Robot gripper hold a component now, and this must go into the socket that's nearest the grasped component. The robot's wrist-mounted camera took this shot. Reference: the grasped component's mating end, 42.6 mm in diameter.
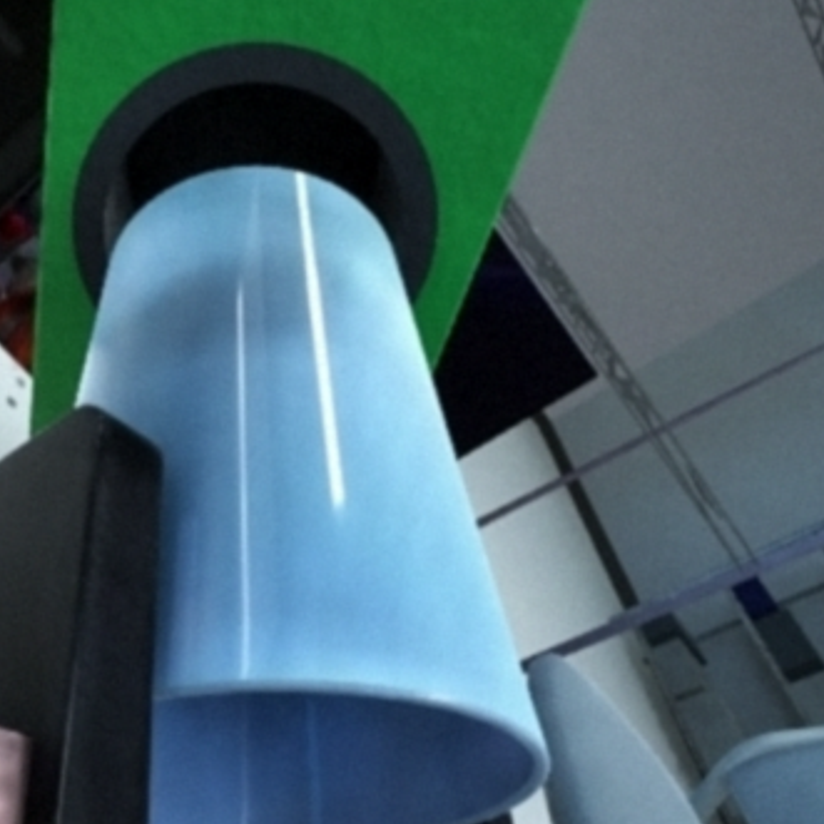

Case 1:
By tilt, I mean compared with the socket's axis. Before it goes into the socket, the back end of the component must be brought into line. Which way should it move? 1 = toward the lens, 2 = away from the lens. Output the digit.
1
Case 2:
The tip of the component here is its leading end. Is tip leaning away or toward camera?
toward
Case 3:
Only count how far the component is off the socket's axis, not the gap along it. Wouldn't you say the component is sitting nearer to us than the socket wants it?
Yes
